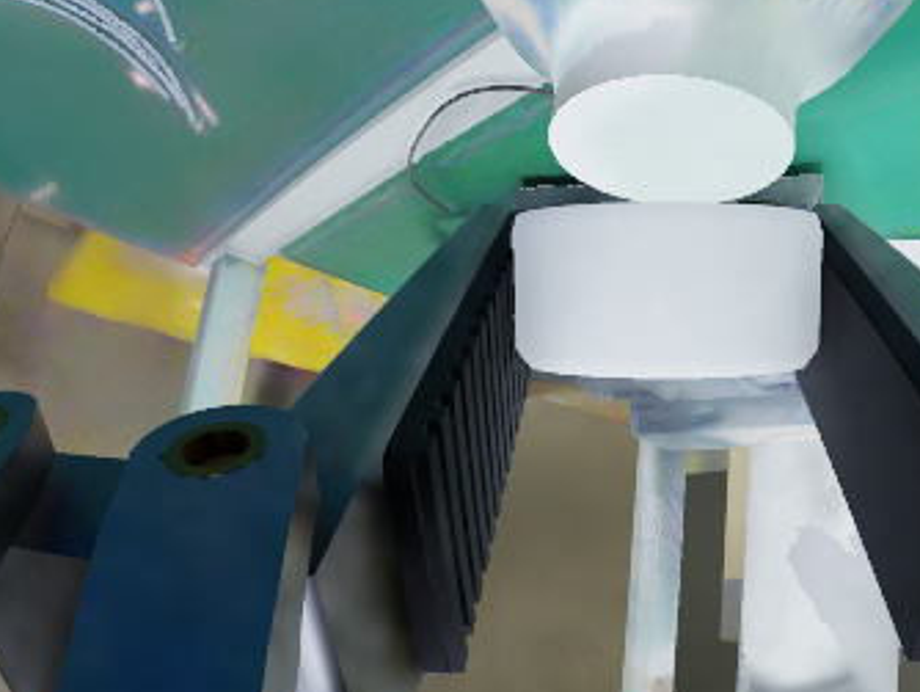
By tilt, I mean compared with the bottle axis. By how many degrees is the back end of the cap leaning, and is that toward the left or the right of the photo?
4°, toward the right.
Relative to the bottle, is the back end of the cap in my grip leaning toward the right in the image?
Yes
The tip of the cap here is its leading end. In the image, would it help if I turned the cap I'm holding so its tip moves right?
Yes
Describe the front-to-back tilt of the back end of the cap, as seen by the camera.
Leaning away from the camera
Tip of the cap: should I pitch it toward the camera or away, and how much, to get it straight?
Away, 22°
